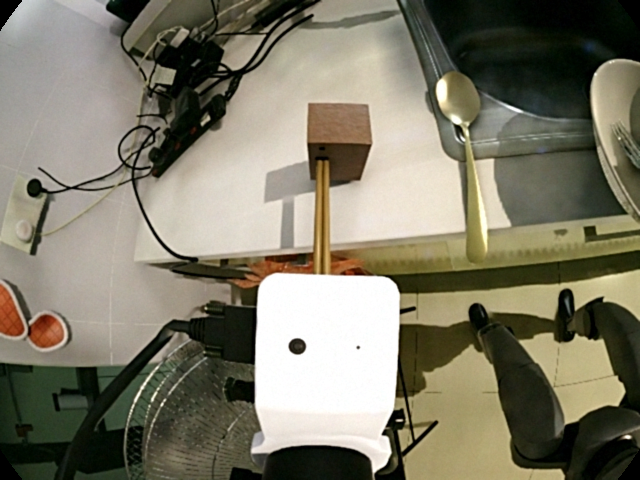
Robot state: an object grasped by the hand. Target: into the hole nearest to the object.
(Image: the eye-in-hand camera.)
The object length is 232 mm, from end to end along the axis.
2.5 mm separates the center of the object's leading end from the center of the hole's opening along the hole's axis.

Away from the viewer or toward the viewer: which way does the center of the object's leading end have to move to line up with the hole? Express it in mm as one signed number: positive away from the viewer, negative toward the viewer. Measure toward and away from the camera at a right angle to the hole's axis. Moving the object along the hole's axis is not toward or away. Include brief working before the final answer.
Leading end at (322, 161), hole at (321, 158)
Gap along the axis ≈ 2.5 mm
Pushed straight in, it lands at (322, 158)
Its miss has a component of 0.3 px away from the viewer
Scale that way ≈ 0.56 px/mm
Offset = 0.3 / 0.56 = 0.5 mm
So: -0.5
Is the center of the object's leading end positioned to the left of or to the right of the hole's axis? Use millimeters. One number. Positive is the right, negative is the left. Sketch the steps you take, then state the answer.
Leading end at (322, 161), hole at (321, 158)
Gap along the axis ≈ 2.5 mm
Pushed straight in, it lands at (322, 158)
Its miss has a component of 0.8 px to the right
Scale that way ≈ 1.15 px/mm
Offset = 0.8 / 1.15 = 0.7 mm
So: 0.7
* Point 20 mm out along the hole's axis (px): (321, 178)
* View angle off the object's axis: 62°
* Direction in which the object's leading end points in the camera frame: [0.01, -0.98, 0.19]
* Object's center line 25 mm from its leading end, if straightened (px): (322, 187)
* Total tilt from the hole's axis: 1°
